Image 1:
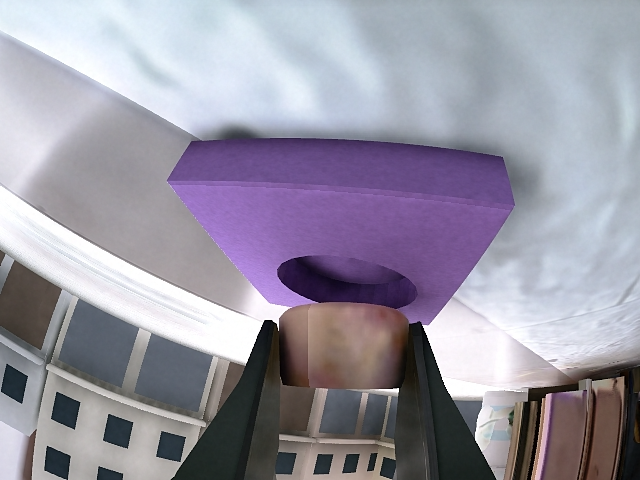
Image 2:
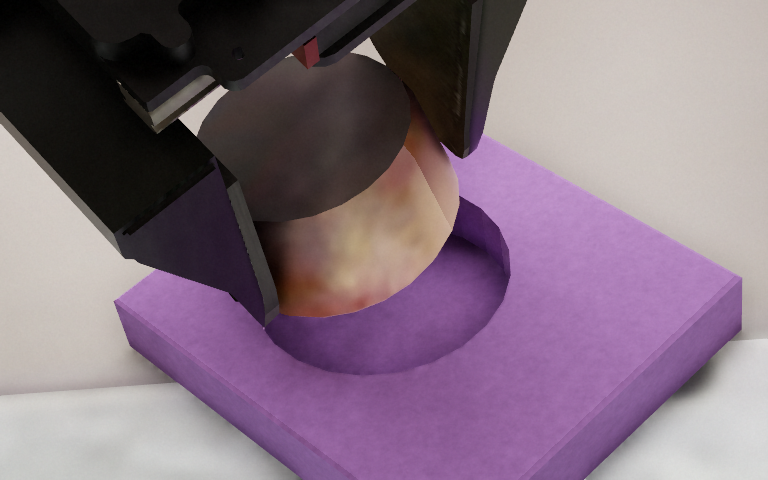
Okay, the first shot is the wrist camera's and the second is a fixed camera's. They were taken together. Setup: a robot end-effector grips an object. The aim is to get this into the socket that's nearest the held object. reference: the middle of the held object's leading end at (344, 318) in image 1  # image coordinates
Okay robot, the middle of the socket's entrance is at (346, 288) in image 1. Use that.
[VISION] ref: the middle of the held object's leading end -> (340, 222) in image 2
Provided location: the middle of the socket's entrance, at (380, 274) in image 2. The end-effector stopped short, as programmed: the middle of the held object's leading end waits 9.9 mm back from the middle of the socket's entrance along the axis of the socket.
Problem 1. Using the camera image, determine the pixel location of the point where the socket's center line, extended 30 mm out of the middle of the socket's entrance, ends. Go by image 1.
(332, 361)
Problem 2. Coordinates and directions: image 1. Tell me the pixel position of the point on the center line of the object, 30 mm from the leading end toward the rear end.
(341, 388)
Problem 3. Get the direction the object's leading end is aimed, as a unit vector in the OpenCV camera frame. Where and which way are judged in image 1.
[0.05, -0.88, 0.47]
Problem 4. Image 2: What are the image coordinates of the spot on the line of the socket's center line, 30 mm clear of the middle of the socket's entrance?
(360, 177)
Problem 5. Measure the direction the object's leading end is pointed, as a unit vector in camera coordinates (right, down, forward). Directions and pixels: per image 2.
[0.26, 0.62, 0.74]
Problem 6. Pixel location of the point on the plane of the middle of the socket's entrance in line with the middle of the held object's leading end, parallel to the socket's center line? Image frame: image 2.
(346, 253)
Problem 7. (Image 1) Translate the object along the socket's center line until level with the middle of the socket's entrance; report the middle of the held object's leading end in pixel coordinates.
(347, 297)
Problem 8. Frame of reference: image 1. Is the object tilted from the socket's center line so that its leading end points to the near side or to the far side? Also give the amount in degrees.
Near side, 1 deg
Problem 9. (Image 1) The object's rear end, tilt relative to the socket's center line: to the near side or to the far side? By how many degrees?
Far side, 1 deg
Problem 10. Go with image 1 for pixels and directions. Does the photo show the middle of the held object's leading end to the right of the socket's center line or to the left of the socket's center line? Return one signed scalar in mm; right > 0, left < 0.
1.4
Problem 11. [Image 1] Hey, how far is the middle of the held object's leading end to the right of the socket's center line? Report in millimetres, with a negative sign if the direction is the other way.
1.4
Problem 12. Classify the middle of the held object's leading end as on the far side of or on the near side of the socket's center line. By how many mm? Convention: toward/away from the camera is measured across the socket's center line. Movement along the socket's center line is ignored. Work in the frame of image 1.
Far side, 10.5 mm
